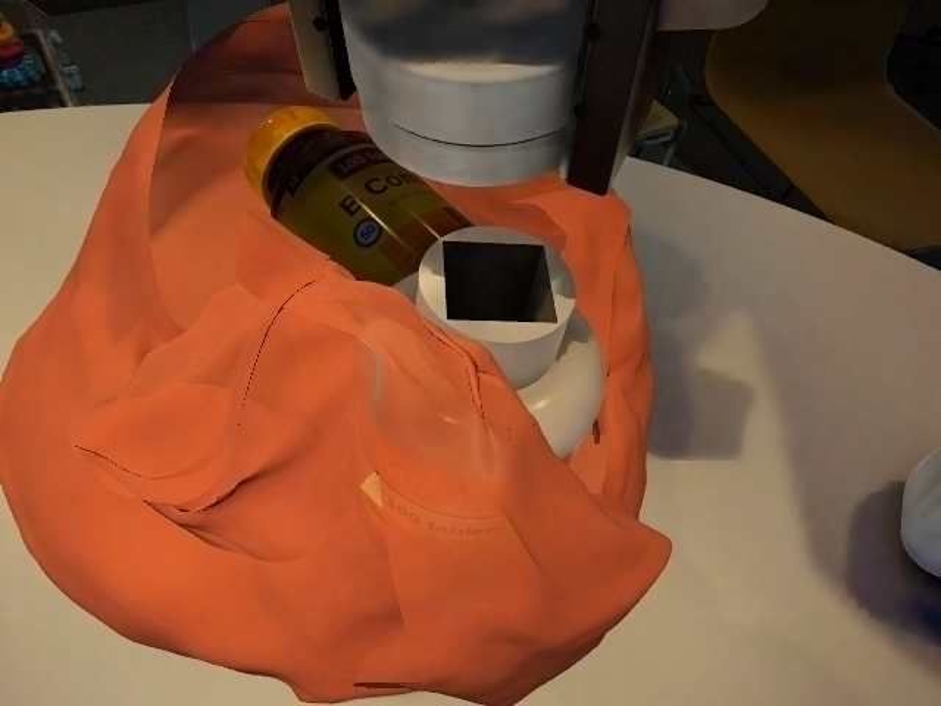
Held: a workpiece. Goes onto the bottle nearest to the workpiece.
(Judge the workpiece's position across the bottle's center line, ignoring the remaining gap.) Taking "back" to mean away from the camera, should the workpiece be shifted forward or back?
forward
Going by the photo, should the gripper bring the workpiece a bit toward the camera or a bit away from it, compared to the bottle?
A bit toward the camera, 5.7 mm.
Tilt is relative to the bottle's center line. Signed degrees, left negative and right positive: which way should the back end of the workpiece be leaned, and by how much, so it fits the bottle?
+6°
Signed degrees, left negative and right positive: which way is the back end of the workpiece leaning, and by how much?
-6°
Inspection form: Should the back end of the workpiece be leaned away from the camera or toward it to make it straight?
The back end should be leaned 8° away from the camera.
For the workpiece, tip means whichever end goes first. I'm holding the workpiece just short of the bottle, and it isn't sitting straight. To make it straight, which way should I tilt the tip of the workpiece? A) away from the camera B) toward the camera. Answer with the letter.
B
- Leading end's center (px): (481, 99)
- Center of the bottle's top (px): (498, 280)
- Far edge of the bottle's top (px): (506, 226)
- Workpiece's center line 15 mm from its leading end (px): (481, 12)
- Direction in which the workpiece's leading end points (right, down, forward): [0.01, 0.52, 0.86]
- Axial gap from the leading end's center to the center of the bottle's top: 33.9 mm
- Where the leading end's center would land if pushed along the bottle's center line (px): (457, 251)
